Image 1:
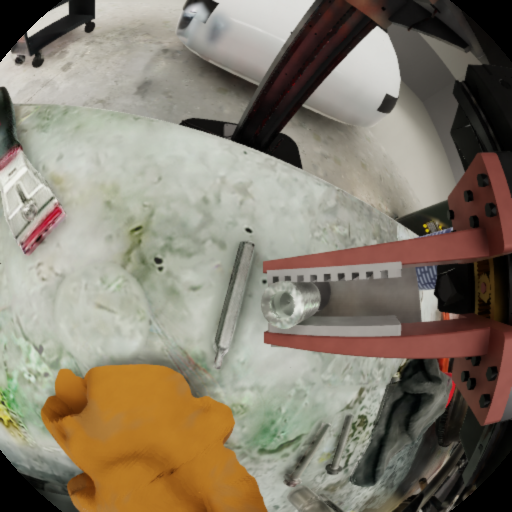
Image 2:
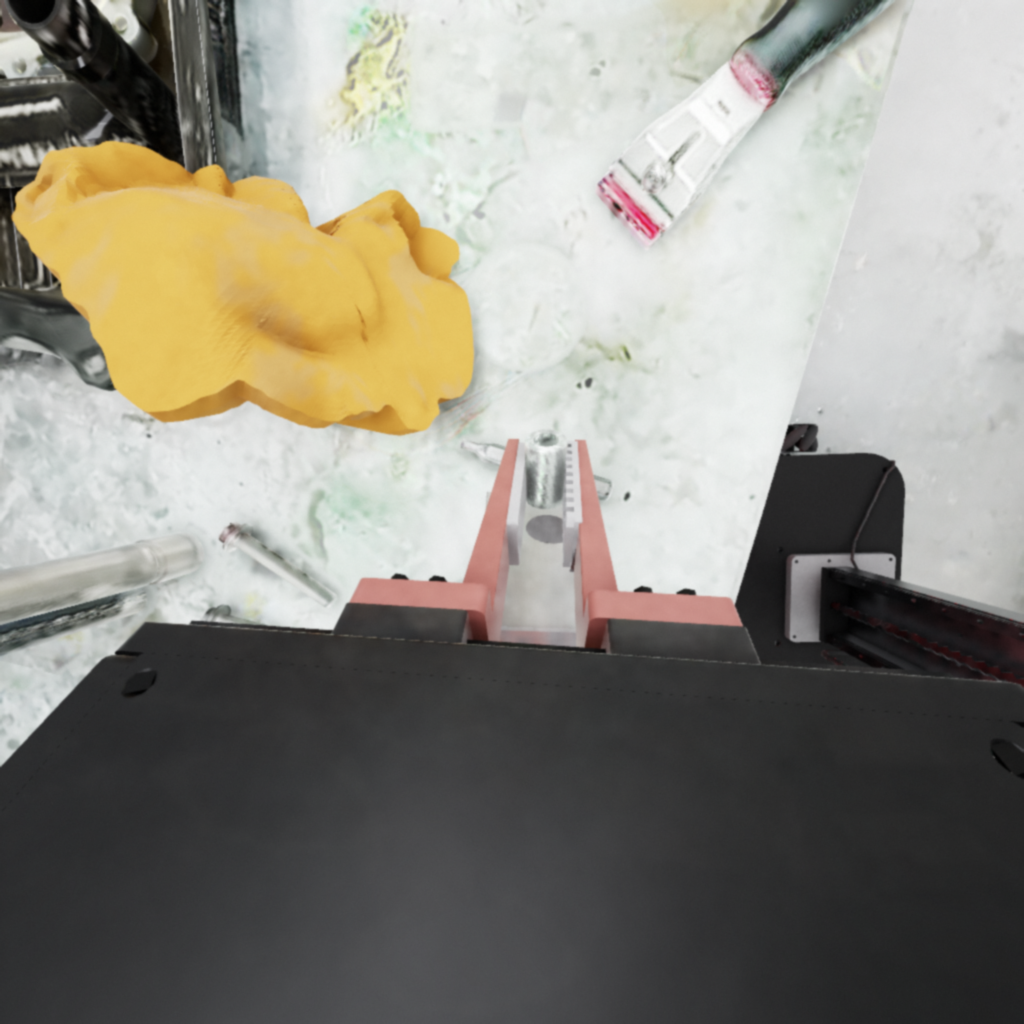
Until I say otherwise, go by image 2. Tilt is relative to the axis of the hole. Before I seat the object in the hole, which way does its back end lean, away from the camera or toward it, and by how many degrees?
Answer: Toward the camera, by 8 degrees.
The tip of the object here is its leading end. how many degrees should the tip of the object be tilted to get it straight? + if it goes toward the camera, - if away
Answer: +8°
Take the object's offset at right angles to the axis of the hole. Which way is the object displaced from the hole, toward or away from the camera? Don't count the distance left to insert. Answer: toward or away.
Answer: toward
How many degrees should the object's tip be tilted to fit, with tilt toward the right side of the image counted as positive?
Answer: -5°
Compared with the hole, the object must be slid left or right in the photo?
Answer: Right
